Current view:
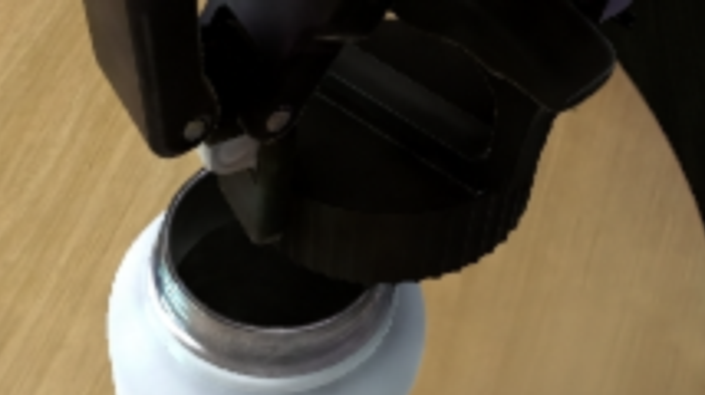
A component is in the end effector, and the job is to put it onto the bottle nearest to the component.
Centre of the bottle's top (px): (274, 236)
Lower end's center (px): (382, 180)
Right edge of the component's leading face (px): (530, 190)
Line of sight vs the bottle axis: 37°
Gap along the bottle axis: 10.4 mm
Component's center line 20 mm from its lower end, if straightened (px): (397, 122)
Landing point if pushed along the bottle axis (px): (375, 207)
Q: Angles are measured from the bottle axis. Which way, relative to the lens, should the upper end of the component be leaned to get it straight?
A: Toward the lens
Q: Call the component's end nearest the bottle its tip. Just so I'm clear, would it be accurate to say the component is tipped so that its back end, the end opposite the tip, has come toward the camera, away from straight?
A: No
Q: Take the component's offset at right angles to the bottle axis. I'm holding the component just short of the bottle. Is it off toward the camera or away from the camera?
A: It's off away from the camera.
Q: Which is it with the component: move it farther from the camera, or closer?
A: Move it closer to the camera, 13.4 mm.
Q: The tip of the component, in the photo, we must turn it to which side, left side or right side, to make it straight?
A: left
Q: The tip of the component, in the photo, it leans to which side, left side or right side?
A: right
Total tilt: 9°
